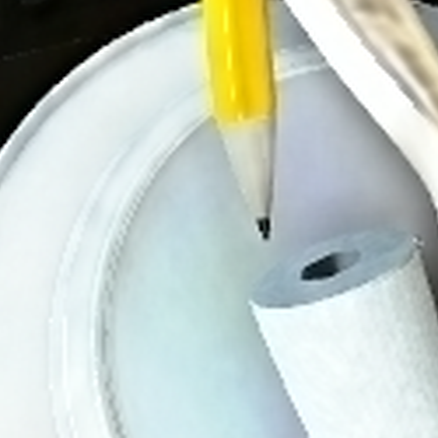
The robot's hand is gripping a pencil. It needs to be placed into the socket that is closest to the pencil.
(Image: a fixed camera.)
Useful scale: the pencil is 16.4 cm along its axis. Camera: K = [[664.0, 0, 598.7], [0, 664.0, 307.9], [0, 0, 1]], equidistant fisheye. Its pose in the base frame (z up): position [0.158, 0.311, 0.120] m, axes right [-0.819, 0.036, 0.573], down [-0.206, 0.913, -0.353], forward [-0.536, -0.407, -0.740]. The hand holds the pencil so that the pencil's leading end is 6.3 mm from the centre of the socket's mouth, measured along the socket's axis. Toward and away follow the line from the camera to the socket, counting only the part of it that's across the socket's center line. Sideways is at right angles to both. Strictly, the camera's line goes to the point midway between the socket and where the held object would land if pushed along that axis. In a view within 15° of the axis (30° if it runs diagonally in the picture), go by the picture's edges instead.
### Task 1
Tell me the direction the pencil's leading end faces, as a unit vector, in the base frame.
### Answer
[-0.43, 0.72, -0.54]

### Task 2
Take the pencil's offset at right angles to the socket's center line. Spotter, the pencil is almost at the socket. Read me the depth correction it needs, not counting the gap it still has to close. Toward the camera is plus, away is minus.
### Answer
-2 mm

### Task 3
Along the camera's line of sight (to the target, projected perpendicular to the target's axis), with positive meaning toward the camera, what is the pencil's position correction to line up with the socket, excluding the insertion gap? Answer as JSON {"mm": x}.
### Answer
{"mm": -2}

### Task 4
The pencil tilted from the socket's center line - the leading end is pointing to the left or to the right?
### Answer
left

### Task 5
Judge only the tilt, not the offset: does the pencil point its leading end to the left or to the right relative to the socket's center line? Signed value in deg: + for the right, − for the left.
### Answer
-9

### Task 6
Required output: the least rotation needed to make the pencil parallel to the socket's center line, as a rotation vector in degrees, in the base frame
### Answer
[-4, 4, 8]

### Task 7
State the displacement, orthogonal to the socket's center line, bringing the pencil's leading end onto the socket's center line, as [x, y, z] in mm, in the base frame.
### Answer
[-5.0, -4.2, 0.4]

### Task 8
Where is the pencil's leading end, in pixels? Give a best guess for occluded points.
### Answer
(266, 239)

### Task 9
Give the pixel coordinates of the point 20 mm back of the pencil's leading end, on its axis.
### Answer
(240, 62)

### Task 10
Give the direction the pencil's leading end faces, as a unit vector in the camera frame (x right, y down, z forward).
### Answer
[0.07, 0.94, 0.34]

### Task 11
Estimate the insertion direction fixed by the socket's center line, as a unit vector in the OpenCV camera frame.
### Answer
[0.16, 0.87, 0.47]

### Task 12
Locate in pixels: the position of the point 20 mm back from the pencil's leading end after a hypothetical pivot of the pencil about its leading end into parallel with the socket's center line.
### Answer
(213, 68)

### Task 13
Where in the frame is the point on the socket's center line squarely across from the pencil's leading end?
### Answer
(314, 216)

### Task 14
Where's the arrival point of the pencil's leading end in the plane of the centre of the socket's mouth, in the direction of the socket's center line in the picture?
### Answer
(284, 289)
